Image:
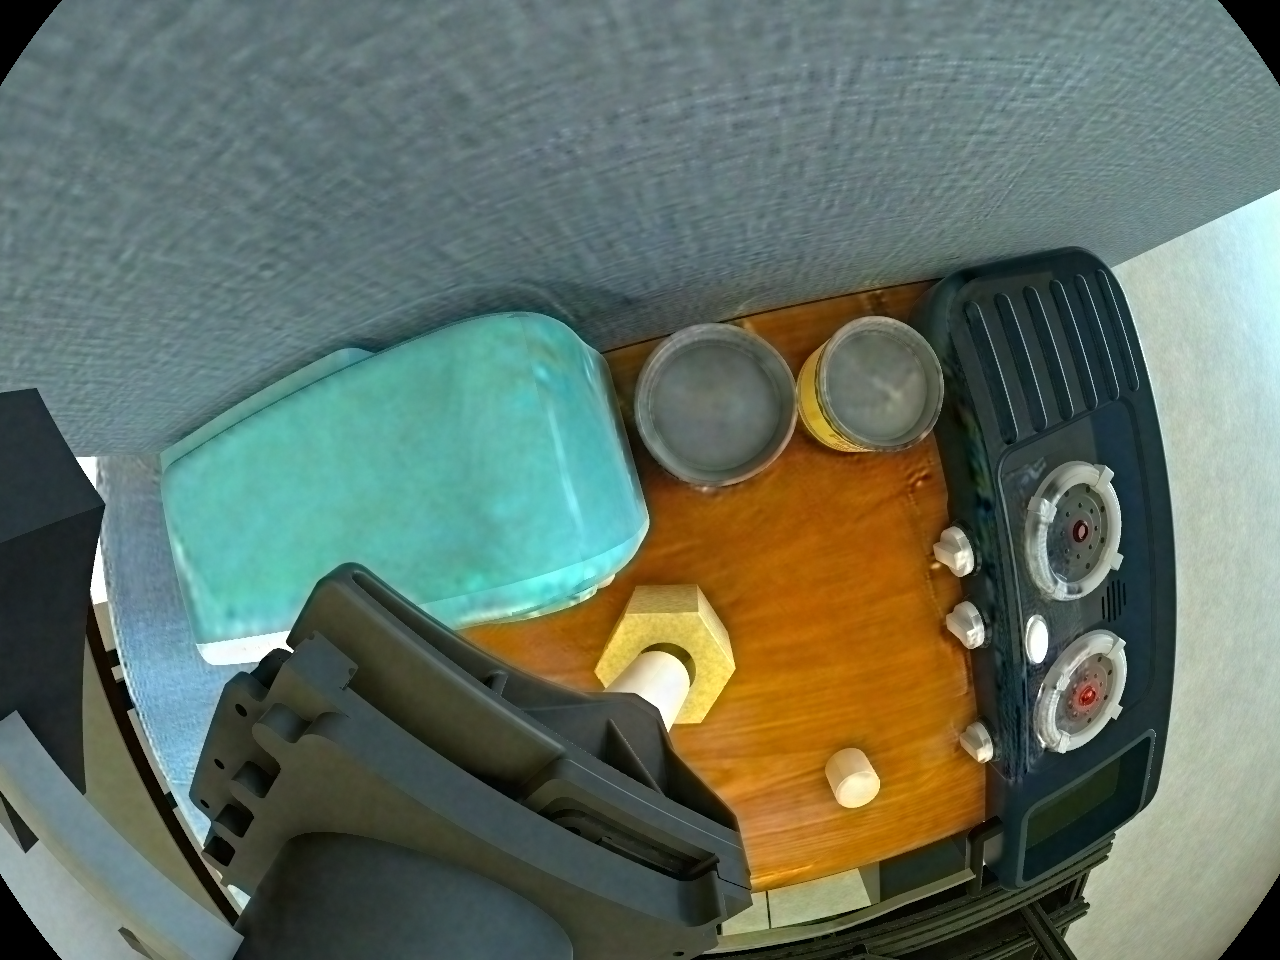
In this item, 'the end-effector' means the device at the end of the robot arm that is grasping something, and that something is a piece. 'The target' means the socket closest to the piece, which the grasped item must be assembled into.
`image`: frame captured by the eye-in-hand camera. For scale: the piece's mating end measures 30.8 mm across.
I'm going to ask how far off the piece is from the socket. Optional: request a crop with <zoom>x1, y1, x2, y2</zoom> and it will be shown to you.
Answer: <zoom>590, 620, 710, 740</zoom>
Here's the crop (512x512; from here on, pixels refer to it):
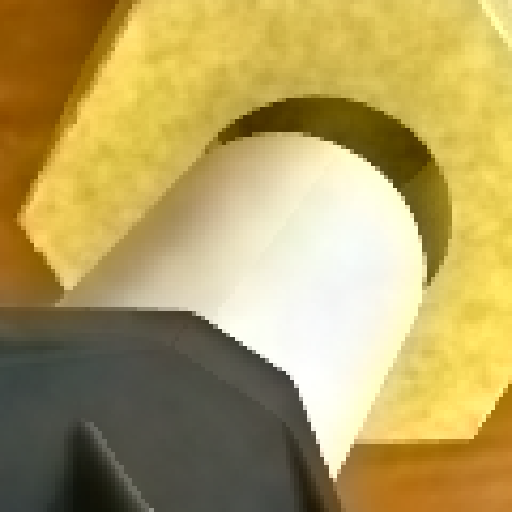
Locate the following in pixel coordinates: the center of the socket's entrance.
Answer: [315, 220]
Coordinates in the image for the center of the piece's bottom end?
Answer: [289, 260]
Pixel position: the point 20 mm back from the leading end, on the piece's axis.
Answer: [243, 323]
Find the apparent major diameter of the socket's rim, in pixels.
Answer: 272 px
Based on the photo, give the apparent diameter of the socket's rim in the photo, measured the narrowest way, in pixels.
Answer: 241 px
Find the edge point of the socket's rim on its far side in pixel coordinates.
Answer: [300, 338]
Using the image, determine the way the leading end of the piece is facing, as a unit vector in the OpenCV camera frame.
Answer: [0.27, 0.04, 0.96]
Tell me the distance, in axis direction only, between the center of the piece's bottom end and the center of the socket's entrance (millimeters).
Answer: 14.2 mm
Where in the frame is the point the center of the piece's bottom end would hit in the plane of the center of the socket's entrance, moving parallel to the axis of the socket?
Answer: [296, 209]
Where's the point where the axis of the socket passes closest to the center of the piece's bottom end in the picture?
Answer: [309, 271]
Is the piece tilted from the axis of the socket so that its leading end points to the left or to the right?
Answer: right
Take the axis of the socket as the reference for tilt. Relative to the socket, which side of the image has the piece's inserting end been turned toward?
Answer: Right
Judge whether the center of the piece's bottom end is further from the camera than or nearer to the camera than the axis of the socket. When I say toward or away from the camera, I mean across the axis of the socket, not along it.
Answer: nearer
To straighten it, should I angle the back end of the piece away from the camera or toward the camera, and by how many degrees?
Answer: Away from the camera, 4 degrees
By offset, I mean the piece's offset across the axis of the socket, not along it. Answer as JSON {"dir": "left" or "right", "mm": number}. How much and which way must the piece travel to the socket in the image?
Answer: {"dir": "right", "mm": 2.3}
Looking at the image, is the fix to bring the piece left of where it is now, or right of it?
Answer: The fix is to bring it right.
